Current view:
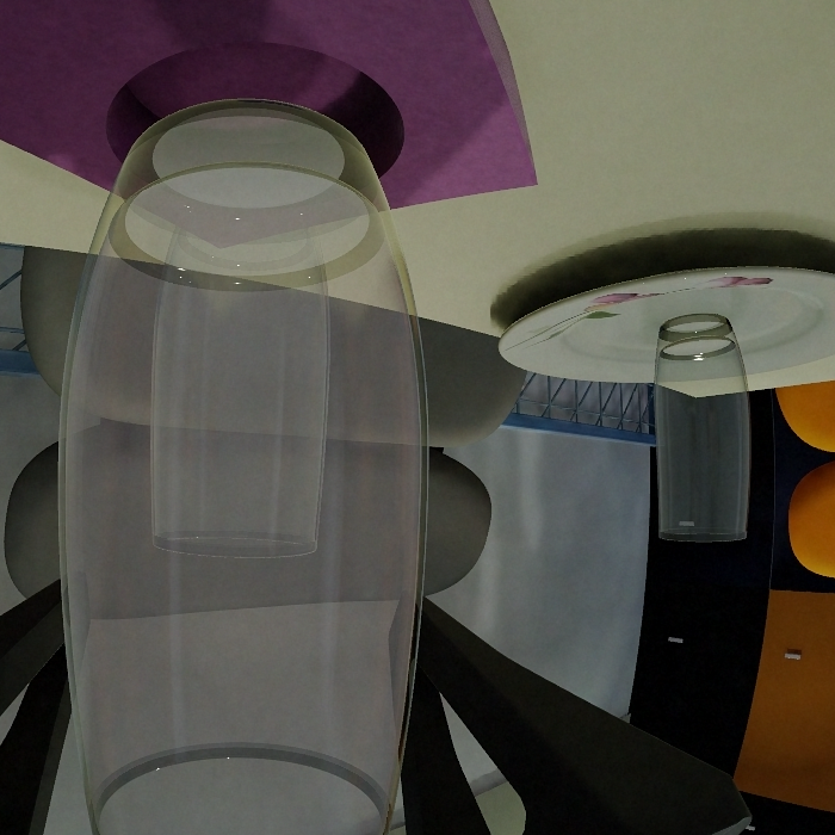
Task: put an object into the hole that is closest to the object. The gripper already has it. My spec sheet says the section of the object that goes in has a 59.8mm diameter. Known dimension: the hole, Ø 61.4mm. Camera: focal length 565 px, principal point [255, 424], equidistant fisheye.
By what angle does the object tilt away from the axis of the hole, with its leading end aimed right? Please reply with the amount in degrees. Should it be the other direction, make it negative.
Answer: -1.3
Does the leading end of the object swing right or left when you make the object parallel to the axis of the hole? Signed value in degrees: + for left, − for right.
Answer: -1.3
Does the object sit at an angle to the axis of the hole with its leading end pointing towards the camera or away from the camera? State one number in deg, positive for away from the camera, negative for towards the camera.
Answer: 0.3
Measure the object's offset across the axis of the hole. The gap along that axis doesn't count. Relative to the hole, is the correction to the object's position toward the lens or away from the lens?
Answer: Toward the lens
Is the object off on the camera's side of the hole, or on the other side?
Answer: the other side
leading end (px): [248, 164]
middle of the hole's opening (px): [254, 142]
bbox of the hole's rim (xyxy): [105, 41, 404, 208]
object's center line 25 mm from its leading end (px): [246, 272]
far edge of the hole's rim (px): [251, 208]
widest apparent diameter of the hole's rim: 299 px
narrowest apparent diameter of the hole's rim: 166 px
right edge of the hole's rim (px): [399, 154]
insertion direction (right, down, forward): [0.03, -0.99, 0.10]
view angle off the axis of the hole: 55.7°
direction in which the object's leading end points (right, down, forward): [0.01, -0.99, 0.10]
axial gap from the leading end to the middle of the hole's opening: 3.3 mm
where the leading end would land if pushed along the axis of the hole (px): [248, 152]
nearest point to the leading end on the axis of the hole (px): [254, 155]
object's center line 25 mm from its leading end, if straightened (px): [243, 272]
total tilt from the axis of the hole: 1.4°
